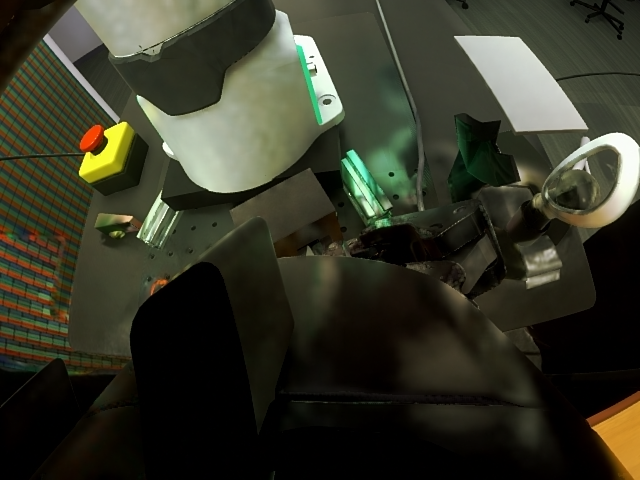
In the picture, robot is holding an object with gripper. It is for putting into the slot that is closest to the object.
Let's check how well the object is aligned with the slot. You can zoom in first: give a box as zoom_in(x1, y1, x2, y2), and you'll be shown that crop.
zoom_in(250, 190, 350, 290)
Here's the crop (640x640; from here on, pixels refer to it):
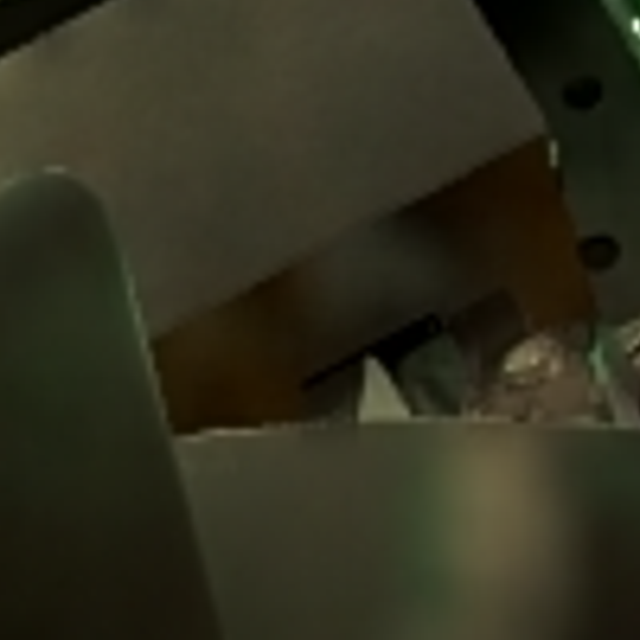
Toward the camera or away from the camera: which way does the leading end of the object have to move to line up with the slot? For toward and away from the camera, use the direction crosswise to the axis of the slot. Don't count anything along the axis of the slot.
Away
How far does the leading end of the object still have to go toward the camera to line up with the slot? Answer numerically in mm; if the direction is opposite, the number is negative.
-3.1
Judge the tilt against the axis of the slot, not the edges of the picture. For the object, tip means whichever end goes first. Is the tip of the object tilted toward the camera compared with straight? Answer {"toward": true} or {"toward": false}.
{"toward": true}
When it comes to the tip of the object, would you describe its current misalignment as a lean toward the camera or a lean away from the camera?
Toward
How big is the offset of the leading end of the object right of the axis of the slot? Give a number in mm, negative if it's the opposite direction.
5.1
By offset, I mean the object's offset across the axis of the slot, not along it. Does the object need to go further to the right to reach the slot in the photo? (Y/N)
N
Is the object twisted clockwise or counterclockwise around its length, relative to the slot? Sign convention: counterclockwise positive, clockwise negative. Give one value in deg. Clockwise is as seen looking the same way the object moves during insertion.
1
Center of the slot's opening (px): [373, 361]
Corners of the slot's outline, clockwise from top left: [304, 382], [429, 315], [440, 340], [319, 405]
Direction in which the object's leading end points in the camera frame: [-0.46, -0.85, 0.24]
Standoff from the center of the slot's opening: 2.5 mm
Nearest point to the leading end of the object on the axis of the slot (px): [384, 382]
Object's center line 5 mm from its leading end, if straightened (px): [448, 387]
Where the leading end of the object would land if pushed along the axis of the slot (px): [414, 324]
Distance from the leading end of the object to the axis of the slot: 6.0 mm
